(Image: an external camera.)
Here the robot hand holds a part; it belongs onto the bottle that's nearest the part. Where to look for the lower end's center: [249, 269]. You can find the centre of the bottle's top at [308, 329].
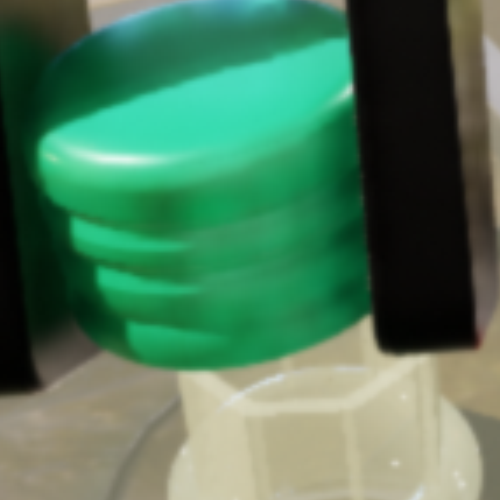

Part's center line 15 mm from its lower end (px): [207, 98]
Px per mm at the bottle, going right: 13.2
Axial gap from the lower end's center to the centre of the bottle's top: 7 mm
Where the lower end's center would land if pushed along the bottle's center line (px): [259, 337]
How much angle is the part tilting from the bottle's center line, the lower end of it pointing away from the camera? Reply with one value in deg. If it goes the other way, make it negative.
-4.0
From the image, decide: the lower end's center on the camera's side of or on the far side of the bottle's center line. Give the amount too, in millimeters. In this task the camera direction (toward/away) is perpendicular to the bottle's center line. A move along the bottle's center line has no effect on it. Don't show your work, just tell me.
0 mm
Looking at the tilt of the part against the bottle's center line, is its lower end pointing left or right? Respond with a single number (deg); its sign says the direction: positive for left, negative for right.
-4.7
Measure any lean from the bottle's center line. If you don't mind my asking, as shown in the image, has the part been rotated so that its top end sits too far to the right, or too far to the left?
Its top end sits 4.7° too far to the left.
